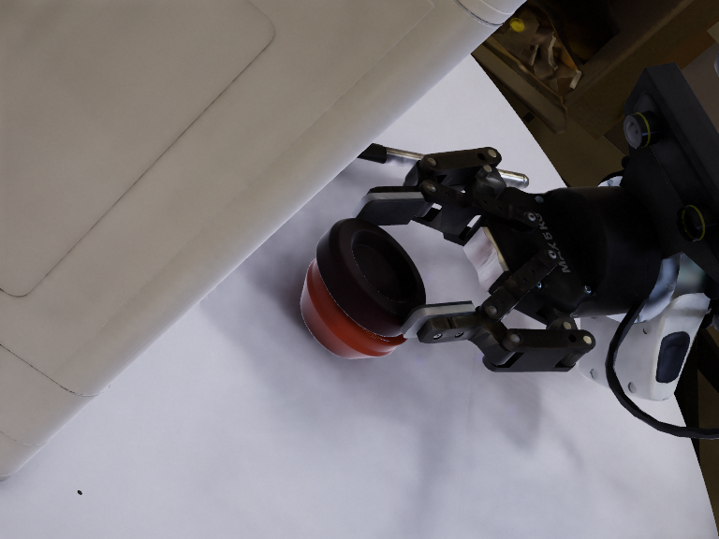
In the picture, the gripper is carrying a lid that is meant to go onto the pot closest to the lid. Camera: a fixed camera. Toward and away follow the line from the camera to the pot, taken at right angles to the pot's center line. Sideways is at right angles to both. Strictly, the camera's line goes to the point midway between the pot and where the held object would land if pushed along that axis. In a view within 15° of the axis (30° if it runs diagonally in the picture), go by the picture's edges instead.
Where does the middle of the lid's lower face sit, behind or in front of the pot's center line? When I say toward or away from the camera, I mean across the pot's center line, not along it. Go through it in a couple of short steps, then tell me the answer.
Leading end at (362, 284), pot at (369, 291)
Gap along the axis ≈ 5.9 mm
Pushed straight on, it lands at (354, 290)
Its miss has a component of 10.3 px toward the viewer
Scale that way ≈ 0.97 px/mm
Offset = 10.3 / 0.97 = 10.6 mm
So: in front
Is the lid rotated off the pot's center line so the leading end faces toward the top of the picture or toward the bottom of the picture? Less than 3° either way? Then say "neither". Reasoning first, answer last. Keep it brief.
Leading end at (362, 284)
10 mm back along its center line: (375, 274)
If it were straight, that would be at (374, 273)
The difference has a component of 0.3 px toward the bottom of the picture
At about 1.93 px/mm, that's 0.3 / 1.93 = 0.2 mm
Its tail end leans asin(0.2 / 10) = 1° that way, so its leading end points toward the top of the picture
So: neither
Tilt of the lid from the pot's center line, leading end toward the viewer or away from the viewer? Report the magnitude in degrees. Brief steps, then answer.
Leading end at (362, 284)
10 mm back along its center line: (375, 274)
If it were straight, that would be at (374, 273)
The difference has a component of 0.1 px away from the viewer
At about 0.96 px/mm, that's 0.1 / 0.96 = 0.1 mm
Its tail end leans asin(0.1 / 10) = 1° that way, so its leading end points toward the viewer
So: toward, 1°
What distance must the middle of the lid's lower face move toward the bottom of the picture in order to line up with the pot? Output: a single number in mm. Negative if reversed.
5.3
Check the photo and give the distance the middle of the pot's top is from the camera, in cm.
71.8 cm
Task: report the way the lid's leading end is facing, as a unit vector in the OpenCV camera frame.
[-0.67, 0.55, 0.50]
